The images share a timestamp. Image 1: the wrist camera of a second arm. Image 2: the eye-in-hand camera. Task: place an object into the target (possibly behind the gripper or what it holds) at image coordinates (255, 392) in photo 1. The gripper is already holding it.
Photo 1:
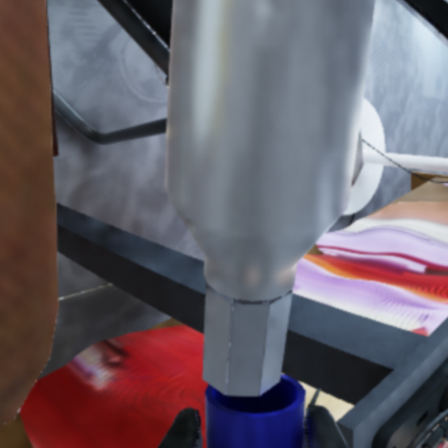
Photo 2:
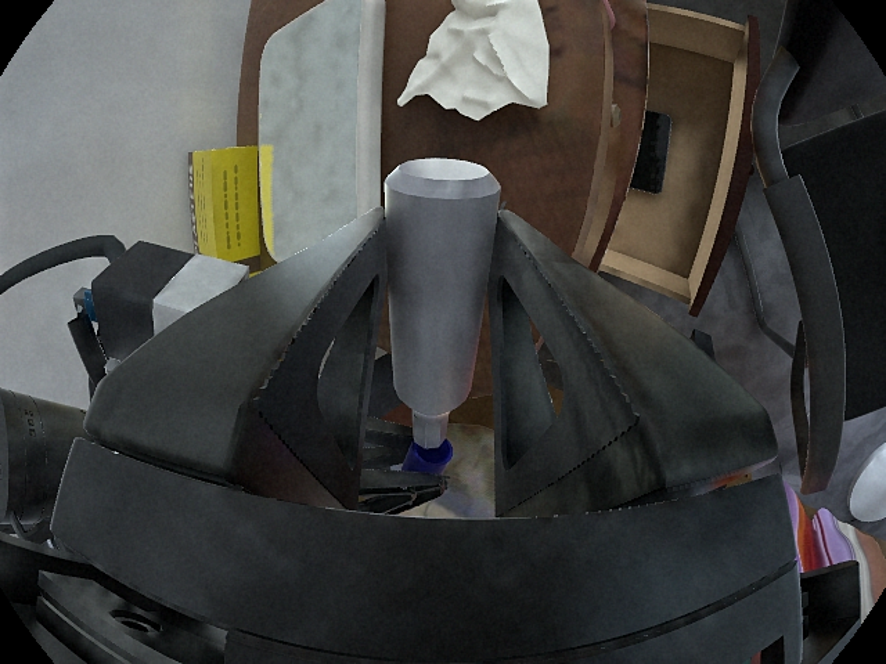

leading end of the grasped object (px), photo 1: [240, 370]
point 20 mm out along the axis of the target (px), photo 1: [257, 287]
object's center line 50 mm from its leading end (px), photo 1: [266, 69]
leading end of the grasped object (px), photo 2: [429, 434]
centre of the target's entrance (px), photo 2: [432, 448]
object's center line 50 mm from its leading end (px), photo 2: [433, 344]
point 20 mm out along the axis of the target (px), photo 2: [447, 418]
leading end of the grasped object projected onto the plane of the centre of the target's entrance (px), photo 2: [425, 442]
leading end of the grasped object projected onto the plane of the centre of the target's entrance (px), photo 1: [240, 399]

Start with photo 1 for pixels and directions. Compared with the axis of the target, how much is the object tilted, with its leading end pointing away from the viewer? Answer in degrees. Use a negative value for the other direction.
15

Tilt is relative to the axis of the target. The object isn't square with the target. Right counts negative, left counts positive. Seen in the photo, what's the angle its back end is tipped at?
-4°

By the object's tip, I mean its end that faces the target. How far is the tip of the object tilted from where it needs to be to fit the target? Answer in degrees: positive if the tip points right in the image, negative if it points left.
-4°

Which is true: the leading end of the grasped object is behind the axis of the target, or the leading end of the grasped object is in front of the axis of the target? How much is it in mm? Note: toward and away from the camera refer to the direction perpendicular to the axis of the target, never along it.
in front, 2.8 mm

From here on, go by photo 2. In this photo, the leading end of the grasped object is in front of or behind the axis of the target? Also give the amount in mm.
behind, 1.0 mm

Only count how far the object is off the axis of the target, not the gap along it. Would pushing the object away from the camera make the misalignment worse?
Yes

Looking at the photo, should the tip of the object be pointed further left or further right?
It should be pointed further left.

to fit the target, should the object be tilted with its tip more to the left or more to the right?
left
